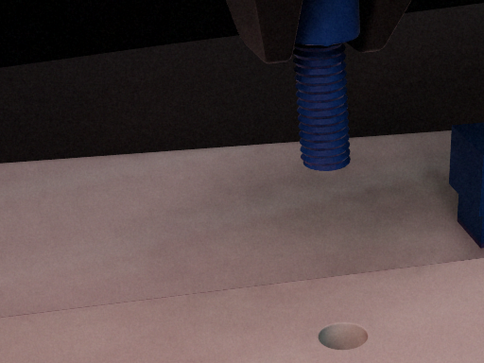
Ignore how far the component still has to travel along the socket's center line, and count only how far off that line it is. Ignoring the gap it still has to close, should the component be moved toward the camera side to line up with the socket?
Yes
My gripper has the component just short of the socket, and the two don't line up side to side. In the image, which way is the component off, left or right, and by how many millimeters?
Left, 2.0 mm
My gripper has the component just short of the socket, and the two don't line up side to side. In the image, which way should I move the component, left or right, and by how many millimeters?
Right, 2.0 mm
